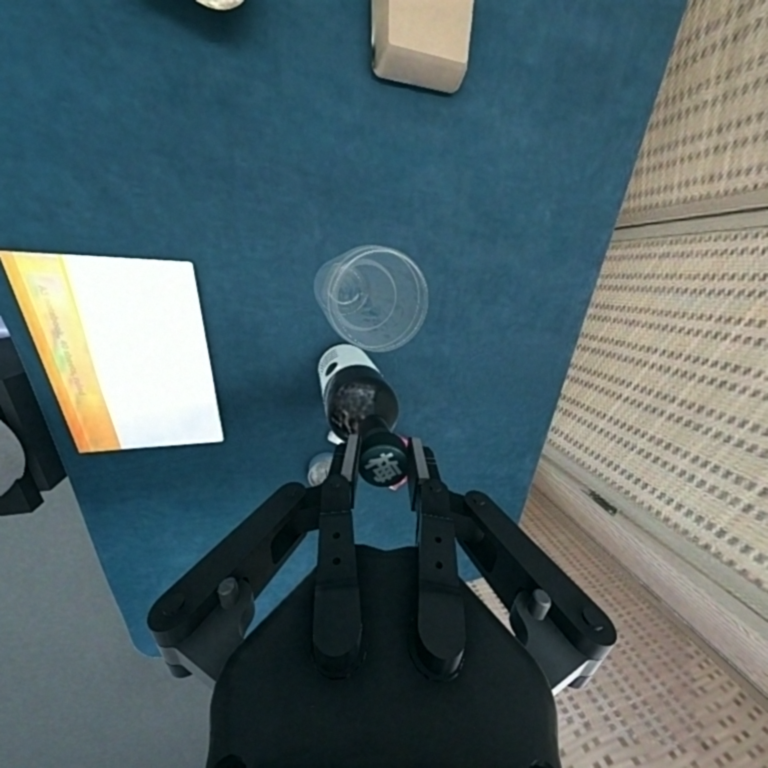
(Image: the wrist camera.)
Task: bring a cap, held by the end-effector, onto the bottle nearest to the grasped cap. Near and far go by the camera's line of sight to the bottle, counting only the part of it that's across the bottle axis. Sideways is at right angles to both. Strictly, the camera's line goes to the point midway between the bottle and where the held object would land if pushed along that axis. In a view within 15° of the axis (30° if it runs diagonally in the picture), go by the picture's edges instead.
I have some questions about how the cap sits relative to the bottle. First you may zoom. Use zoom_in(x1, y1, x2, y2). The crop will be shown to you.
zoom_in(310, 370, 430, 490)
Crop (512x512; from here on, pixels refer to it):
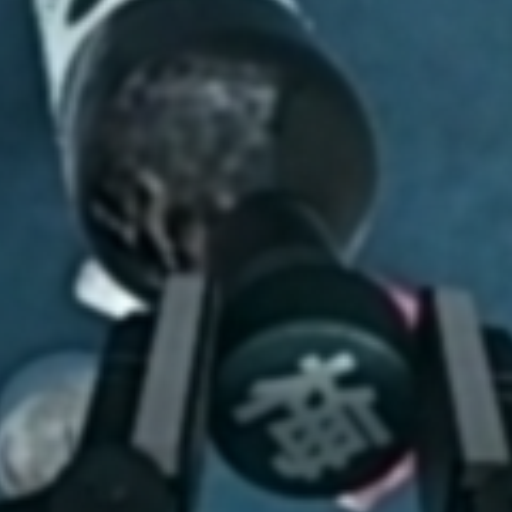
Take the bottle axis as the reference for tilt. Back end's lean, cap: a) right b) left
b
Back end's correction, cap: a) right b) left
a
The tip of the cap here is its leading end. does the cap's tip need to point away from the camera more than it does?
no
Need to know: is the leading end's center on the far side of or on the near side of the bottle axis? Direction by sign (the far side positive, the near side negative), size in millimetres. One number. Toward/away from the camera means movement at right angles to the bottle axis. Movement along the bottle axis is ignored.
-11.5
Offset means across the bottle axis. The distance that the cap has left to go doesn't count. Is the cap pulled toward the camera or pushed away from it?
pulled
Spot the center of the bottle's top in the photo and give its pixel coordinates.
(288, 307)
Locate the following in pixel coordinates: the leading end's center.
(313, 350)
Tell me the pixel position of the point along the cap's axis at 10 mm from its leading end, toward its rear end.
(313, 394)
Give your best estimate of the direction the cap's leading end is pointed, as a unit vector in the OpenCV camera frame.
[-0.01, -0.36, 0.93]
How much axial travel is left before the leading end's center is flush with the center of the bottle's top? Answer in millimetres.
28.0 mm
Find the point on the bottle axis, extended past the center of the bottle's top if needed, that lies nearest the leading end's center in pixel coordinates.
(334, 409)
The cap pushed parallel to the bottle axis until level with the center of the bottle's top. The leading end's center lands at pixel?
(269, 253)
